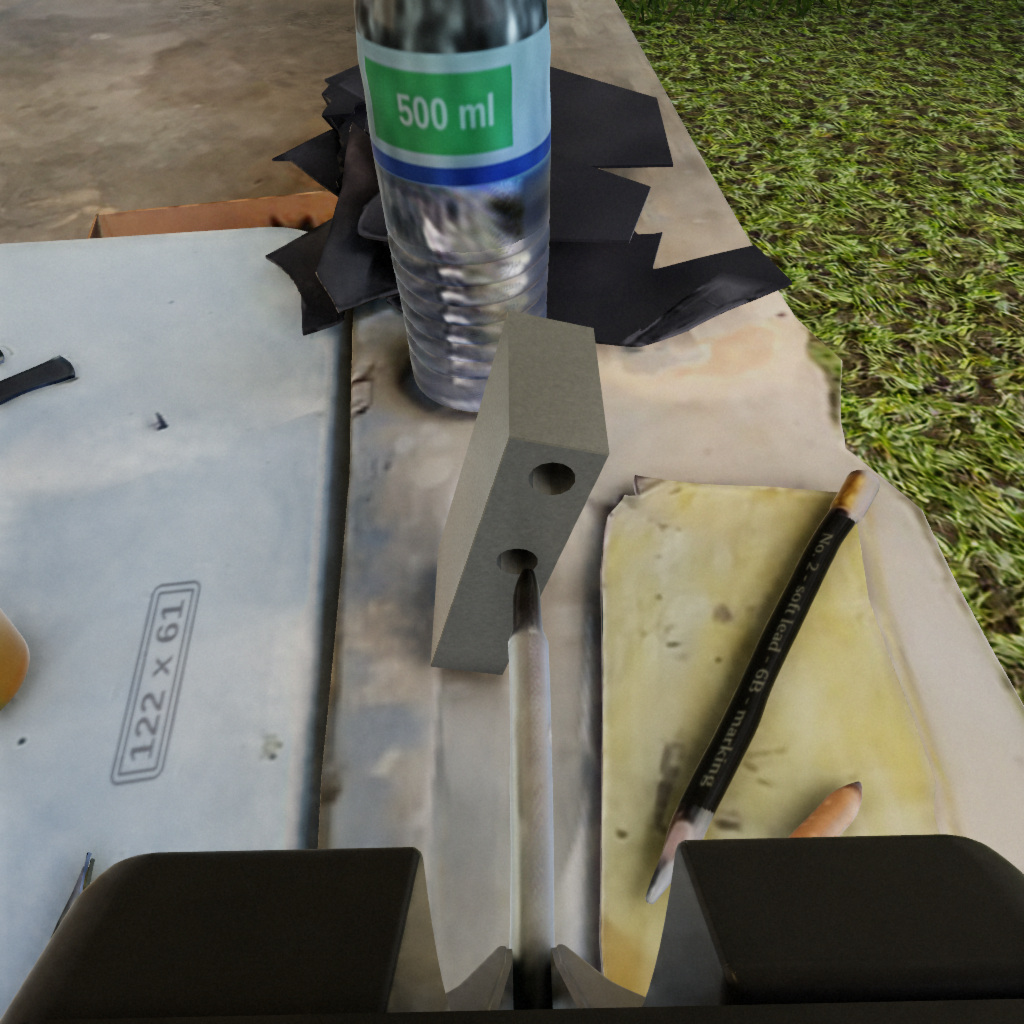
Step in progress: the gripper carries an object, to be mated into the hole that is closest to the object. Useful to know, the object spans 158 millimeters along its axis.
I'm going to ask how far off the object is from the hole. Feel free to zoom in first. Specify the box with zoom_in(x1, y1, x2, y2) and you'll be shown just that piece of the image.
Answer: zoom_in(430, 490, 620, 680)
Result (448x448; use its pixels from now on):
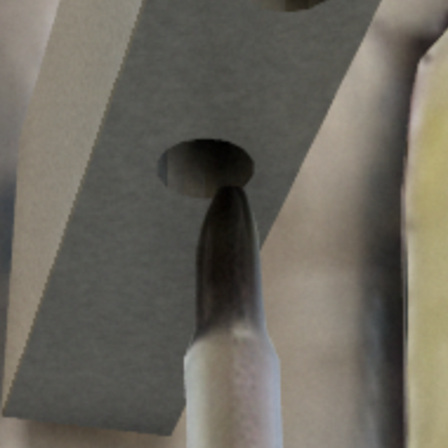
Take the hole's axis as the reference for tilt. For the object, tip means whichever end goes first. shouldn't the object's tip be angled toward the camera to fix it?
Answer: yes
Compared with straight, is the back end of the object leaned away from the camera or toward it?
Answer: Toward the camera
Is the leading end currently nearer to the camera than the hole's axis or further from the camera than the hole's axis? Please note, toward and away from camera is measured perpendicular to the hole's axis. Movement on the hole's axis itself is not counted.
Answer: Further
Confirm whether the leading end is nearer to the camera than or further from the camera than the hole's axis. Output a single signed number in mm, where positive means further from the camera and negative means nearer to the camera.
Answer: 2
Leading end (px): (230, 192)
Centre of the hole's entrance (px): (204, 169)
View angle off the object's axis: 50°
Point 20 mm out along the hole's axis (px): (207, 319)
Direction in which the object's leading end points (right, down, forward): [0.01, -0.71, 0.70]
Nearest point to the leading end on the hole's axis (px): (204, 181)
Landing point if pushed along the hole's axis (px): (230, 180)
